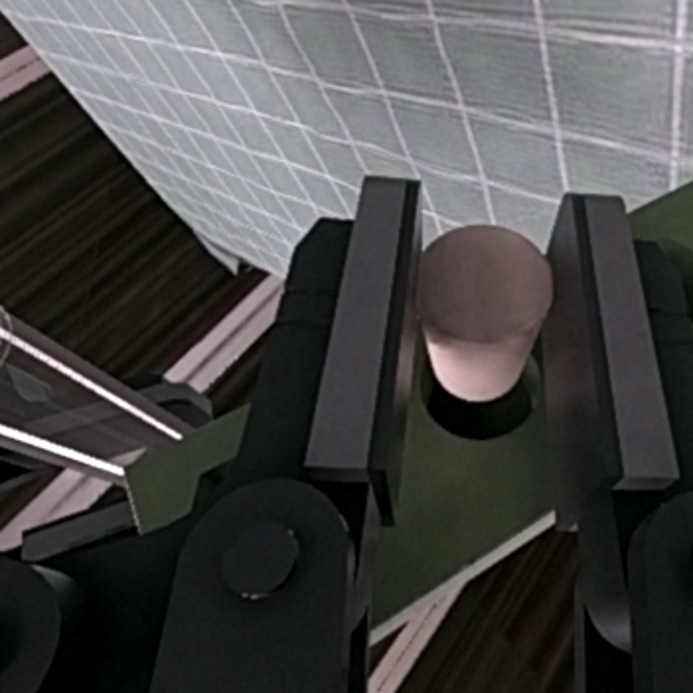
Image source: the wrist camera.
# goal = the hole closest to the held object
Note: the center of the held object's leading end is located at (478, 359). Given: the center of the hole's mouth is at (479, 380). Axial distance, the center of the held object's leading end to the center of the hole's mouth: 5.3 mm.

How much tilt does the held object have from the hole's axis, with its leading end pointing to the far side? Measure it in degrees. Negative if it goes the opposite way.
0
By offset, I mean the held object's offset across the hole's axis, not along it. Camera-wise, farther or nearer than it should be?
Farther
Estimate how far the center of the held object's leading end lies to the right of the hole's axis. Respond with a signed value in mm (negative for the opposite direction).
-0.3
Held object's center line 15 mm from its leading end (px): (480, 319)
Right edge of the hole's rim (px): (539, 380)
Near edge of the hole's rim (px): (480, 440)
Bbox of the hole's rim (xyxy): [419, 327, 540, 440]
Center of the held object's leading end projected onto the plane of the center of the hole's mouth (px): (478, 371)
